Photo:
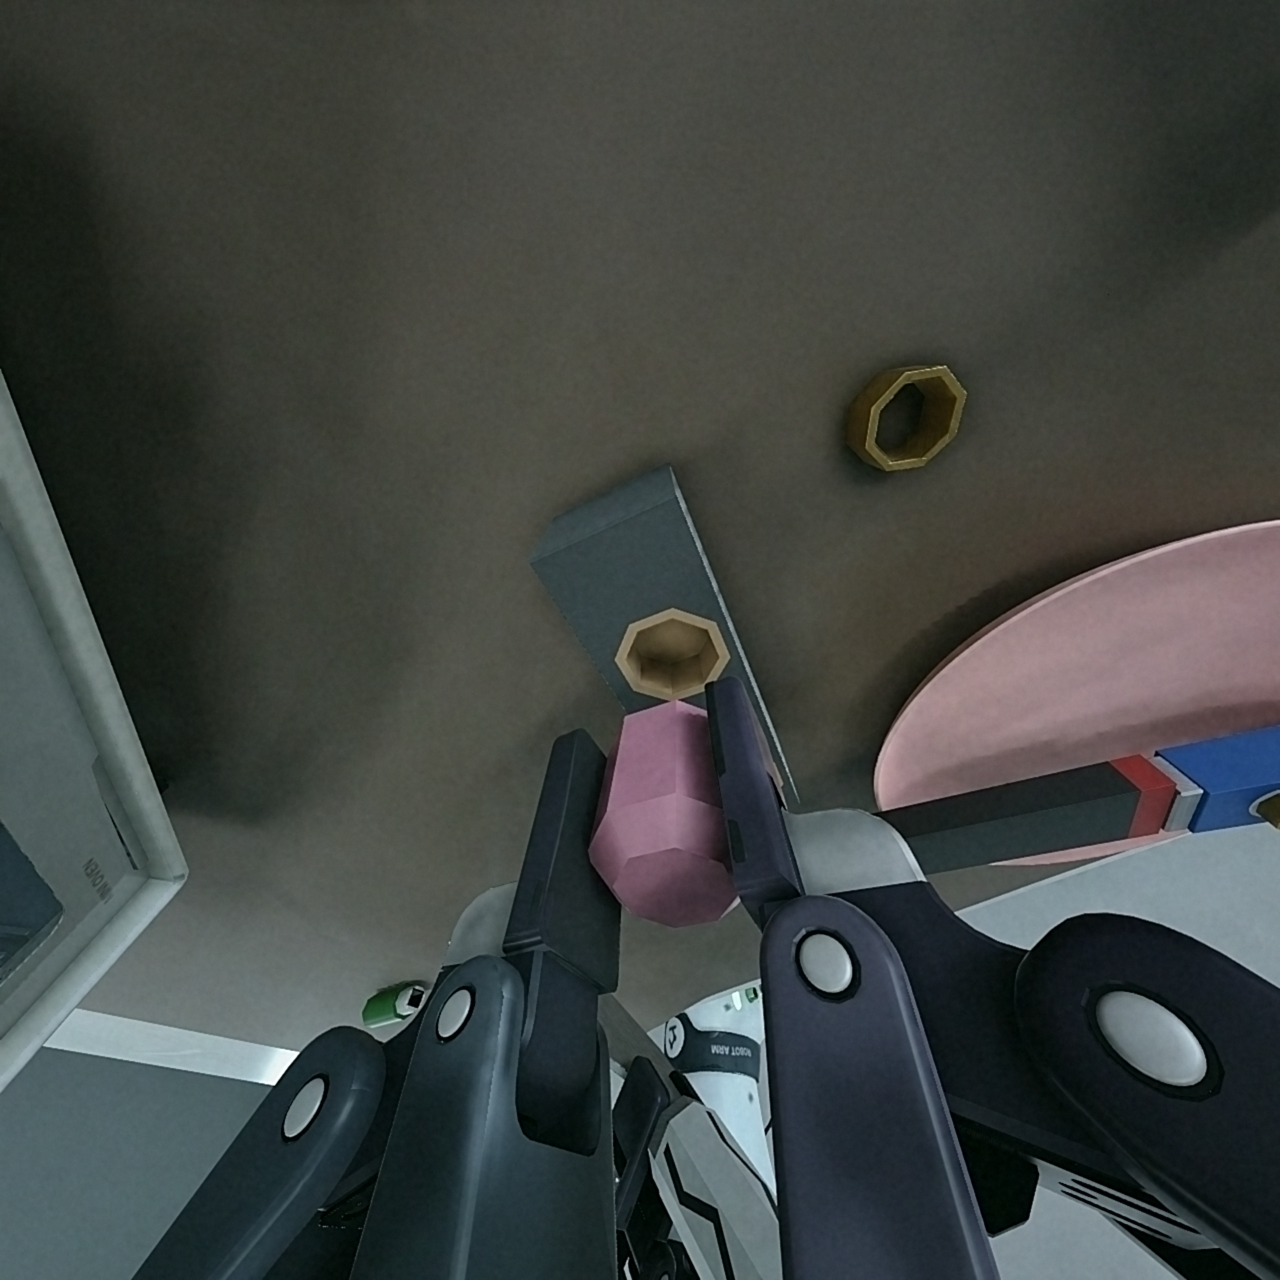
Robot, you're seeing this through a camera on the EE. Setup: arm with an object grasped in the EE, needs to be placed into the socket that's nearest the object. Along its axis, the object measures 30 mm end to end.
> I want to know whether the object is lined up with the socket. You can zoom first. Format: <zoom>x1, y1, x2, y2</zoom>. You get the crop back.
<zoom>440, 480, 940, 980</zoom>
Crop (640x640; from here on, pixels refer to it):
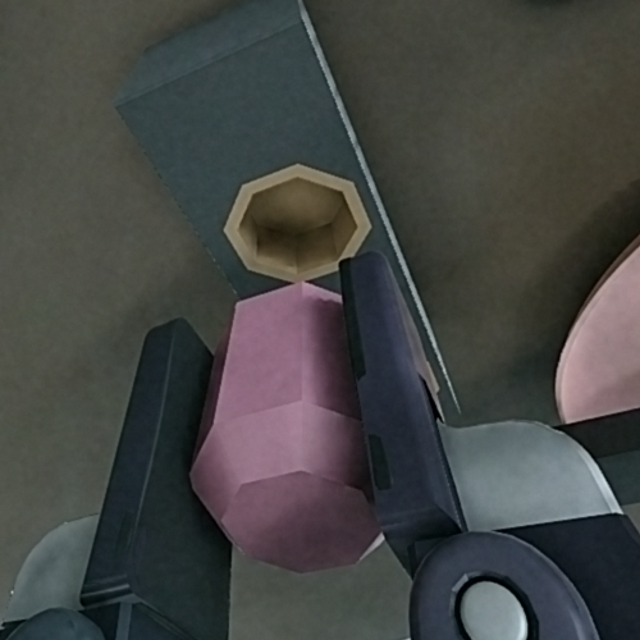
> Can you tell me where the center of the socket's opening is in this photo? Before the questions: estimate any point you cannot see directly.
(297, 228)
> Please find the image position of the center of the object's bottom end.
(301, 354)
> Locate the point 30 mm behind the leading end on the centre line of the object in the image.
(300, 525)
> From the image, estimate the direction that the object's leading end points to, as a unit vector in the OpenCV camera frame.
[0.08, -0.43, 0.90]
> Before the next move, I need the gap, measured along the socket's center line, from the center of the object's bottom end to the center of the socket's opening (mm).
50.2 mm
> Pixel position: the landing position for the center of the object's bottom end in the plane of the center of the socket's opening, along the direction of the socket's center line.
(290, 196)
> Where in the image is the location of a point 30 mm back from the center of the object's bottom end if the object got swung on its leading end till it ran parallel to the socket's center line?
(315, 545)
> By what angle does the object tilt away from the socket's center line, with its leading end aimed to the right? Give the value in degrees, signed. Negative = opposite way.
3
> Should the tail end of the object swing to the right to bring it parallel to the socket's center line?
yes
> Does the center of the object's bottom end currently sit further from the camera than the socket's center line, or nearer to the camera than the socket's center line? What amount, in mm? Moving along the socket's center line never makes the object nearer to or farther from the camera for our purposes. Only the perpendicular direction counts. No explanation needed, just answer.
nearer, 10.3 mm
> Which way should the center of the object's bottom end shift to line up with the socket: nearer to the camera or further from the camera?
further
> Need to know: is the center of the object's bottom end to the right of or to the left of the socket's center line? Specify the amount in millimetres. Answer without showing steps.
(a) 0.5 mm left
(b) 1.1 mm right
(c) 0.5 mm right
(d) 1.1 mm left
d
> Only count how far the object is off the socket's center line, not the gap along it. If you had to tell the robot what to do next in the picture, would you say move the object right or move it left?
I'd say move it right.
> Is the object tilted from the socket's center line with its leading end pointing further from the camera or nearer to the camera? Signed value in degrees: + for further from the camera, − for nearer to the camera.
9
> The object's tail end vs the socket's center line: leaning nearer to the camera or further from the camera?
nearer
